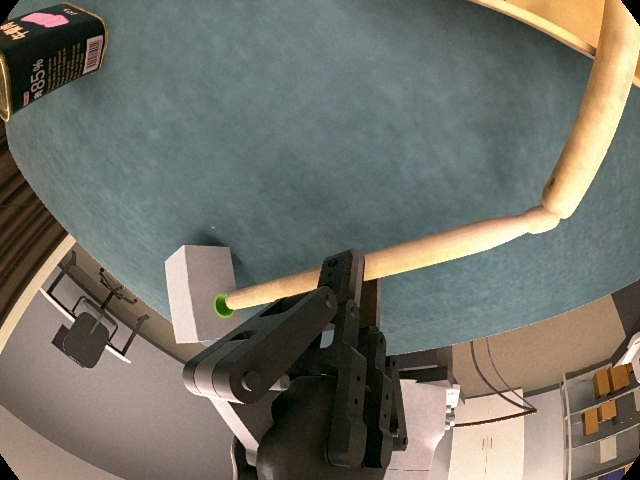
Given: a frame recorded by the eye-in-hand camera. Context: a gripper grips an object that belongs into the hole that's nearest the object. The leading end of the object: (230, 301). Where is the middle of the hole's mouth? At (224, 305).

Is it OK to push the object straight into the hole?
No. Tilt the object's rear end 3° up in the image and 4° towards the camera, pivoting on its leading end. Shift the object 2.0 mm down in the image and 5.8 mm towards the camera. Then guide it straight in.
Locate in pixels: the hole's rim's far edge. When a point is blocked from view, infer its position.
(233, 302)
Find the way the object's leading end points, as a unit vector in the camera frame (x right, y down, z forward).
[-0.81, 0.28, 0.52]
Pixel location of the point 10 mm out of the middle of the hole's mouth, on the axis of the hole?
(230, 303)
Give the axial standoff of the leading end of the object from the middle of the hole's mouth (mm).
2.5 mm
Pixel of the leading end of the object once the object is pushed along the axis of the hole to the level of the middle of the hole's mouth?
(229, 301)
